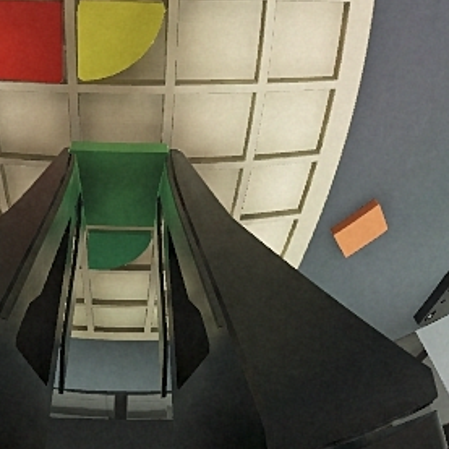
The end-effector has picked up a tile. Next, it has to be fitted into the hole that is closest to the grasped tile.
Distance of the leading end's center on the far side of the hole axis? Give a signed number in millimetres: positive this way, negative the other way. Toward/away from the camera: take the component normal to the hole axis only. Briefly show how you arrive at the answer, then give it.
Leading end at x=118, y=181, hole at x=121, y=130
Gap along the axis ≈ 23.0 mm
Pushed straight in, it lands at x=120, y=137
Its miss has a component of 6.2 px further from the camera
Scale that way ≈ 2.61 px/mm
Offset = 6.2 / 2.61 = 2.4 mm
Answer: 2.4
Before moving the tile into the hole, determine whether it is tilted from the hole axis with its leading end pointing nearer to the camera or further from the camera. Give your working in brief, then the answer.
If it were straight, the tile would be seen about 39° from end-on
It's seen about 35° from end-on
Its tail end leans 39 - 35 = 4° nearer to the camera, so its leading end points further from the camera
Answer: further
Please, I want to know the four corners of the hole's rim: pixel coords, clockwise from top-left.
x=78, y=93, x=164, y=94, x=160, y=163, x=81, y=162
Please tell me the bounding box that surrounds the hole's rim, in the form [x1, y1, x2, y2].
[78, 93, 164, 163]
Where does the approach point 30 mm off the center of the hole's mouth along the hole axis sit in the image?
x=118, y=191
